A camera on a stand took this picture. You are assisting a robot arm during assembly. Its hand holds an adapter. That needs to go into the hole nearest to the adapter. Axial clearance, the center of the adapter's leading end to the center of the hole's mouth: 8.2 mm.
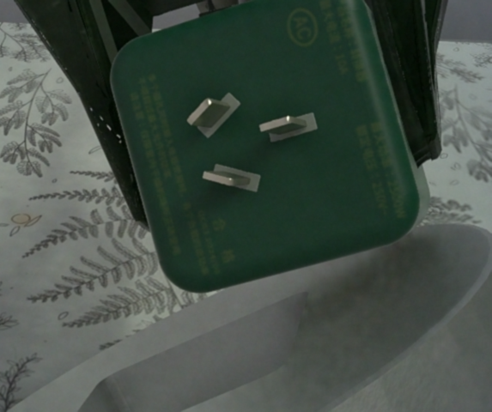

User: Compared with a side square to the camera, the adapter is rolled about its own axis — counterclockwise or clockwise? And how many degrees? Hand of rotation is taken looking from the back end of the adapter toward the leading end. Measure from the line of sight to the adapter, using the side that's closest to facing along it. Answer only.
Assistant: Clockwise, 9°
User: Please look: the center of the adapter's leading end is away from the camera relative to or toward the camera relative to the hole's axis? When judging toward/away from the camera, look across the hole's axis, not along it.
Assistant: Away
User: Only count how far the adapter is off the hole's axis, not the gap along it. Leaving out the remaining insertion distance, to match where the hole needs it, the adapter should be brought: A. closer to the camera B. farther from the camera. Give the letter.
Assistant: A
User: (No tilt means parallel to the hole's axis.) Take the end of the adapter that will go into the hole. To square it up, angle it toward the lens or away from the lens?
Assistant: Away from the lens
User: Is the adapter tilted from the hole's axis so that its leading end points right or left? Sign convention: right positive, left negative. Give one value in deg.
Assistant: -11
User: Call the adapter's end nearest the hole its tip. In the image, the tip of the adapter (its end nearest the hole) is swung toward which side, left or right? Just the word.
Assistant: left
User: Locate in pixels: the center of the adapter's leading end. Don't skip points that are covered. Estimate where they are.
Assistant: x=312, y=261
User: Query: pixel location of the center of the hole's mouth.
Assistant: x=181, y=373
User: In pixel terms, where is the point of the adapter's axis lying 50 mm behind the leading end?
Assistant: x=254, y=53
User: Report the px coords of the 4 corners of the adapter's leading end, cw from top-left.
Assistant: x=184, y=299, x=235, y=277, x=422, y=228, x=409, y=240
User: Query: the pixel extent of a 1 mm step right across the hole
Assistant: 4.4
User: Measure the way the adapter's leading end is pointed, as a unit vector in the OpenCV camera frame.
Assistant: [0.26, 0.96, -0.04]
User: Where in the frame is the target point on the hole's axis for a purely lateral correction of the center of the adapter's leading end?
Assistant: x=165, y=341
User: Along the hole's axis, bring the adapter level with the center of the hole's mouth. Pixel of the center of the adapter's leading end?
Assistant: x=327, y=292
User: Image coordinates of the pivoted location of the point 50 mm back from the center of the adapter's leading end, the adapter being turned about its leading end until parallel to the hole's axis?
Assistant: x=216, y=66
